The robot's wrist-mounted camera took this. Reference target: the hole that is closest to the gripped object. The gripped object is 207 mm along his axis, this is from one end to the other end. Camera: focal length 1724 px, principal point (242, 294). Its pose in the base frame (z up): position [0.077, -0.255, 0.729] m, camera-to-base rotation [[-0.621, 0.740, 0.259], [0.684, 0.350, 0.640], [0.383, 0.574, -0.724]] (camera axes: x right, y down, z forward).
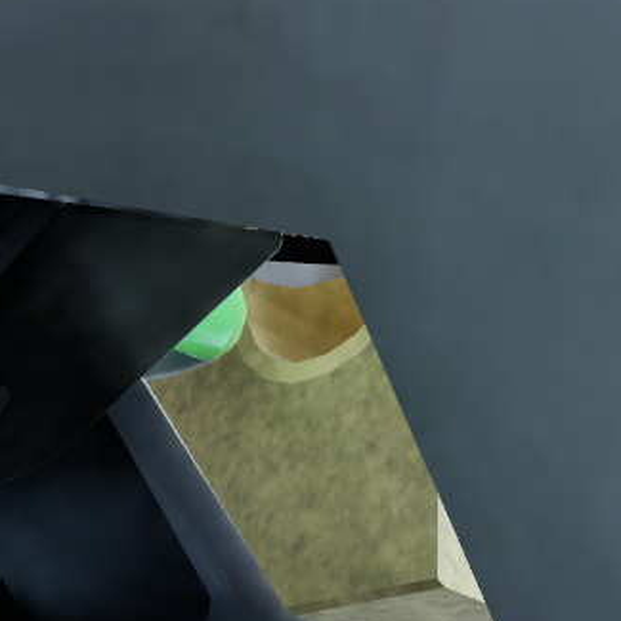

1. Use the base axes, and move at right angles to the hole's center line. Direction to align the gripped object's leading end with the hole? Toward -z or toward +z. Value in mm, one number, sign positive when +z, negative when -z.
0.9
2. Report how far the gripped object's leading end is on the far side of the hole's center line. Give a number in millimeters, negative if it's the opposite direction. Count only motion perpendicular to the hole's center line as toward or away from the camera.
3.2
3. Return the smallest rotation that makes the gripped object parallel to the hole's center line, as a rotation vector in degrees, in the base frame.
[7, 0, -11]
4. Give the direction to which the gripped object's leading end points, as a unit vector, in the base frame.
[-0.19, 0.98, -0.11]
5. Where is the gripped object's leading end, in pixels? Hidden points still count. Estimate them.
(233, 316)
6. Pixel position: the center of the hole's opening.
(318, 271)
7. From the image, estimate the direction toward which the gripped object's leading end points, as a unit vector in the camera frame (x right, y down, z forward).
[0.74, 0.14, 0.66]
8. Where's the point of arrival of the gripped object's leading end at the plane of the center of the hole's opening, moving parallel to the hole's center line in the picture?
(259, 329)
